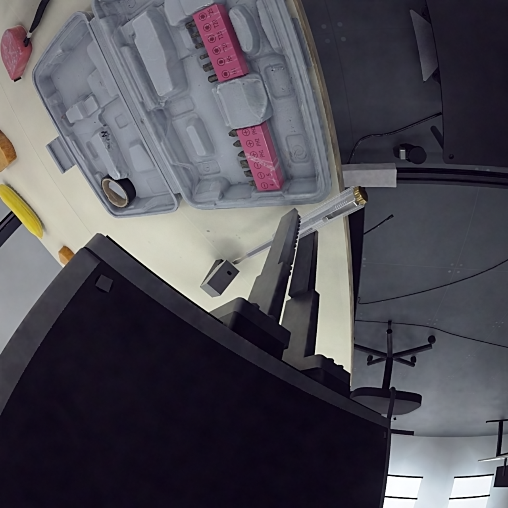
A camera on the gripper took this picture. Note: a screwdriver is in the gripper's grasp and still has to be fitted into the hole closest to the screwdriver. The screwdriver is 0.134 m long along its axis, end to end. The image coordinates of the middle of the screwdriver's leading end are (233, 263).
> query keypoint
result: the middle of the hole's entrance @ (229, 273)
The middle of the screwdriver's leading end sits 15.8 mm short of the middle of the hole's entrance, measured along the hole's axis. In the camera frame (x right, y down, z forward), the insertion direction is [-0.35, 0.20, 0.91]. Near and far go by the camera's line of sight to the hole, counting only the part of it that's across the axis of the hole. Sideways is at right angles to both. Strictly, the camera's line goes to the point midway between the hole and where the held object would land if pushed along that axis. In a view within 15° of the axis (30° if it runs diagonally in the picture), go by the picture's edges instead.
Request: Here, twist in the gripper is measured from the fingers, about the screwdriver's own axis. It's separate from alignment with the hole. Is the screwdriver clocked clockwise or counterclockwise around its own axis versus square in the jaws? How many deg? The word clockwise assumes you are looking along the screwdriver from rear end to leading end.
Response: Unclear from this view: probably between 52° clockwise and 3° counterclockwise. A closer look or another angle would help.
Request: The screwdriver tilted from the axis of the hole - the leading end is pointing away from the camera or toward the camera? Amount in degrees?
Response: 18° toward
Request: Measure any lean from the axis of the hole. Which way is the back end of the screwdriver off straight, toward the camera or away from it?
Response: Away from the camera, by 18°.
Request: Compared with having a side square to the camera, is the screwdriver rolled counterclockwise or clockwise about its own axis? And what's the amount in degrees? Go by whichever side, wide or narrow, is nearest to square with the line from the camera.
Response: Unclear from this view: probably between 7° clockwise and 48° counterclockwise. I'd look again from closer, or from another side.
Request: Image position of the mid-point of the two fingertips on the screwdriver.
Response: (300, 225)
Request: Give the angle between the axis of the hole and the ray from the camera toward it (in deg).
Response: 17
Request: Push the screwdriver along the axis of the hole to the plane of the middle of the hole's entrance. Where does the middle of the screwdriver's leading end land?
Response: (228, 266)
